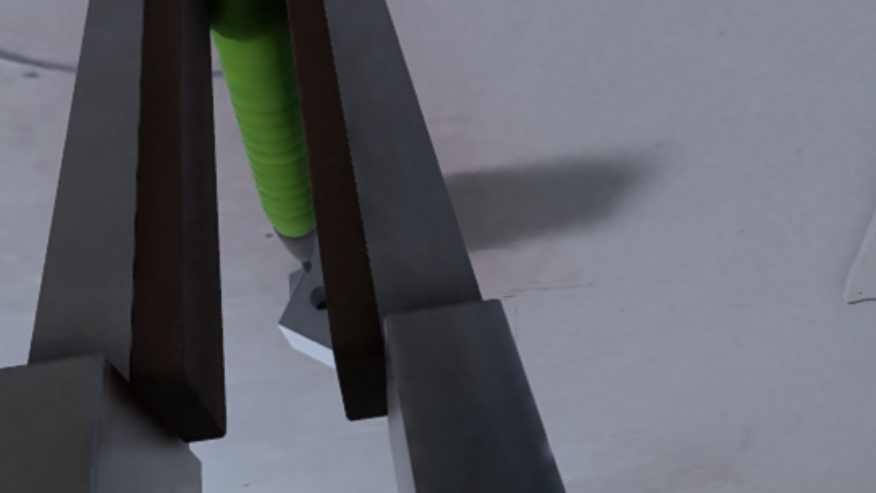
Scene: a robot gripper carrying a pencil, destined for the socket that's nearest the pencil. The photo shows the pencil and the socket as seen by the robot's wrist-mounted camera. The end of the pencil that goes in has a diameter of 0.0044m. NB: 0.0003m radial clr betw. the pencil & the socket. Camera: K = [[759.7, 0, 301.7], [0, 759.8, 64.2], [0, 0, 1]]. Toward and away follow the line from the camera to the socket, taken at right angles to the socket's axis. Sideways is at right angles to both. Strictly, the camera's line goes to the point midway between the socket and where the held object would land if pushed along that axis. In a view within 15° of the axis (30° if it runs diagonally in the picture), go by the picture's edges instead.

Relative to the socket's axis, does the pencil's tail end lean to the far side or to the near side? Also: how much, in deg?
far side, 4°
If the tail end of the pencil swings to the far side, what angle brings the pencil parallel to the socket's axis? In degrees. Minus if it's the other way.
-4
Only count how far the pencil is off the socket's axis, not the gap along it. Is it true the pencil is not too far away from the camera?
Yes
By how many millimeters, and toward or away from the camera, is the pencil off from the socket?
2 mm toward the camera.
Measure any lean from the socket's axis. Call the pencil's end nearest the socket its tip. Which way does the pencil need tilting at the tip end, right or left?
Right
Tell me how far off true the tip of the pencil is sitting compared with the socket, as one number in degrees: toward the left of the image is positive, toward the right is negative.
5°
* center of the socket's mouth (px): [321, 298]
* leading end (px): [308, 272]
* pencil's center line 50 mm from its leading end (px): [276, 117]
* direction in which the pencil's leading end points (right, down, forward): [0.09, 0.62, 0.78]
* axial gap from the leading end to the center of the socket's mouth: 25 mm
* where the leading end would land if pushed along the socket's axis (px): [324, 309]
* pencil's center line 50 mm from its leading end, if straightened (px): [255, 152]
